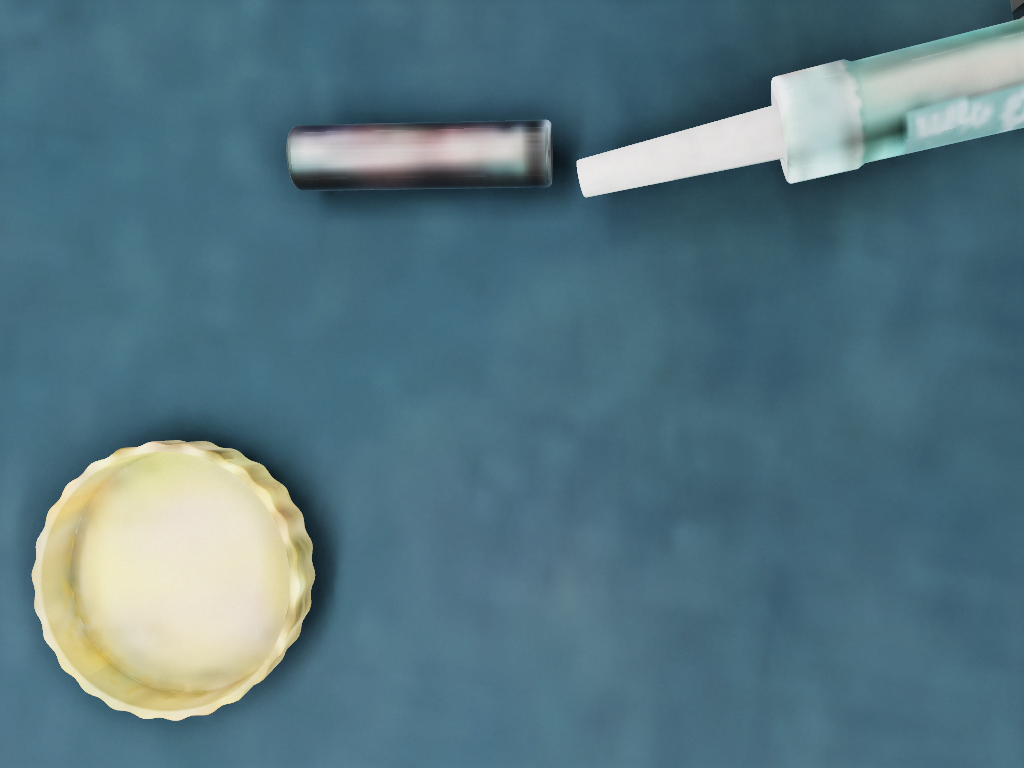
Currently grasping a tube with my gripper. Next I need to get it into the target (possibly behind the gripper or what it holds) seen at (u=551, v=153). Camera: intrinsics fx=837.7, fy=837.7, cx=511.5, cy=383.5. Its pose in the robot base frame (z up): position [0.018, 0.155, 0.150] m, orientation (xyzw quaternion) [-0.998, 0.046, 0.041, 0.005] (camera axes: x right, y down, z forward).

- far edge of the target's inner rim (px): [552, 154]
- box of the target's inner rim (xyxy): [550, 125, 552, 181]
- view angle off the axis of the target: 88°
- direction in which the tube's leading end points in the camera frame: [-0.95, 0.17, 0.25]
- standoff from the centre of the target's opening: 5 mm
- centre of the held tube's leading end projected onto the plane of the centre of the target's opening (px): [549, 179]
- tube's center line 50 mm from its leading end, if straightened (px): [904, 173]
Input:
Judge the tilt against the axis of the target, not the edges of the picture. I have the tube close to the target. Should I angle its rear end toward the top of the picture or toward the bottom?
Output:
Bottom
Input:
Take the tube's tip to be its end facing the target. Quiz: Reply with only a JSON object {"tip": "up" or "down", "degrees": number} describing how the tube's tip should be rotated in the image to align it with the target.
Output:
{"tip": "up", "degrees": 12}
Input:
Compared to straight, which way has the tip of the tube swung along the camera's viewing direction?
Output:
Away from the camera
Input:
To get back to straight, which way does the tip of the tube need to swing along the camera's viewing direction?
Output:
Toward the camera
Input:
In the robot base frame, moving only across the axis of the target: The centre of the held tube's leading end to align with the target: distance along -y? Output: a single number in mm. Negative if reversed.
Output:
-6
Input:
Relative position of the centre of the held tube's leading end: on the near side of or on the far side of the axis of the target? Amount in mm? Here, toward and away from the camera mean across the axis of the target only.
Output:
Unclear from this view: somewhere between 14 mm to the near side and 5 mm to the far side. I'd look again from closer, or from another side.
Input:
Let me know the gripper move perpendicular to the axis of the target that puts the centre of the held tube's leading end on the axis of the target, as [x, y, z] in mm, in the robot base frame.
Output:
[0.6, 6.2, -7.5]
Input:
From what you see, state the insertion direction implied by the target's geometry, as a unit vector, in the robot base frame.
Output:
[-1.00, 0.10, 0.00]
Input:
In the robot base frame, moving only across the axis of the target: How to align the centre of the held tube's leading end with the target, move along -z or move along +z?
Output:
-z
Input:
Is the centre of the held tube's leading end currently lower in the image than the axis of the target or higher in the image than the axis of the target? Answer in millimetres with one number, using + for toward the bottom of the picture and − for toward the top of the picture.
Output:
4
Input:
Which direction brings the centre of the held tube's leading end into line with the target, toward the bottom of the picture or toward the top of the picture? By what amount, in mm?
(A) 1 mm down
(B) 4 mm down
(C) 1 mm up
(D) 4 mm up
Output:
D
